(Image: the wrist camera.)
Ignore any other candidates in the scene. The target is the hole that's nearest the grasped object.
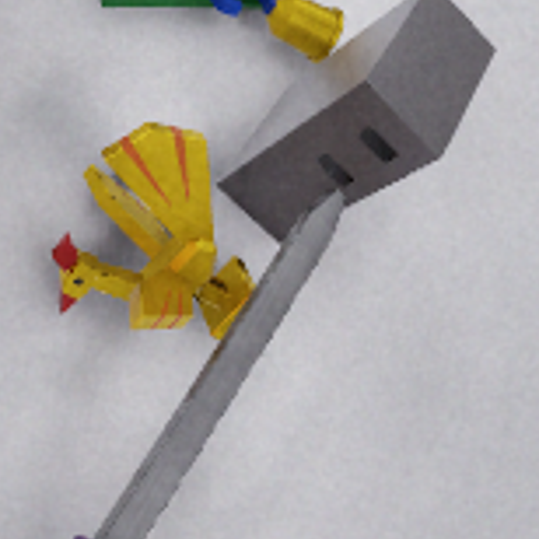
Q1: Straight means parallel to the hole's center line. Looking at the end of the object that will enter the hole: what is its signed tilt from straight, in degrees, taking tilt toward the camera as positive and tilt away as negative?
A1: 8.3°

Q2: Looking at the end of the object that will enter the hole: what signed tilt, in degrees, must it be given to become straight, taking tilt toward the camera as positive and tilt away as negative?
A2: -8.3°

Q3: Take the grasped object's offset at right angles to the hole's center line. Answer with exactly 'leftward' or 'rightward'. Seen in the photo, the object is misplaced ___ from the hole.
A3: rightward
